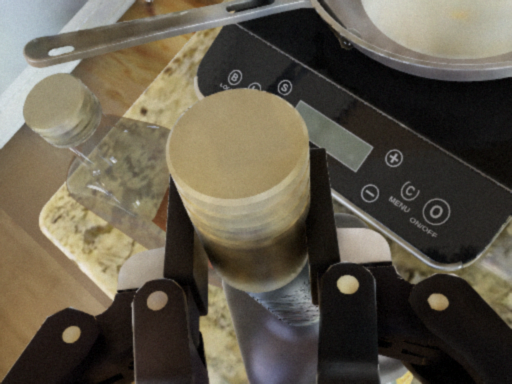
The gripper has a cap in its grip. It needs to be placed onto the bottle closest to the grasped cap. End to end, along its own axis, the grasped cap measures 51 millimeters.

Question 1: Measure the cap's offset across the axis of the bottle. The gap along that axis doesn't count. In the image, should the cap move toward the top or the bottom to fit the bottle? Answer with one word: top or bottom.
top
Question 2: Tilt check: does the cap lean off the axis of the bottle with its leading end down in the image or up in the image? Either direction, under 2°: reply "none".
Down
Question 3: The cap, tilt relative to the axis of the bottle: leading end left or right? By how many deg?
9° left
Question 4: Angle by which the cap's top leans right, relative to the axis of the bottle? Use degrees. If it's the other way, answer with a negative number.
+9
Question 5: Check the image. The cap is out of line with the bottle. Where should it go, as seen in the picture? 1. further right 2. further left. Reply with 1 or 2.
2
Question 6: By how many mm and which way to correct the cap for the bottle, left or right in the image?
0.7 mm left
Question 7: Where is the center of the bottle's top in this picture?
(269, 253)
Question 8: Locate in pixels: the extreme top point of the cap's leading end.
(259, 200)
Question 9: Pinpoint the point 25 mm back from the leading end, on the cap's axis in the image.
(249, 201)
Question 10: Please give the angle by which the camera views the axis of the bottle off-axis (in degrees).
21
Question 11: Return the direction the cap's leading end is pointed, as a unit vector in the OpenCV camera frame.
[0.10, 0.52, 0.85]
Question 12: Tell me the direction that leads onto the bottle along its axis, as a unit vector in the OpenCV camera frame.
[0.25, 0.38, 0.89]
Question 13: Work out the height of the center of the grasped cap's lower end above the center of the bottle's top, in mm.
16.9
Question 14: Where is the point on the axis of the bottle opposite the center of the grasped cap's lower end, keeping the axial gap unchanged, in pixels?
(256, 237)
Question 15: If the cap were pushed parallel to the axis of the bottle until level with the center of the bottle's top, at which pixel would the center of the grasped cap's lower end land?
(271, 259)
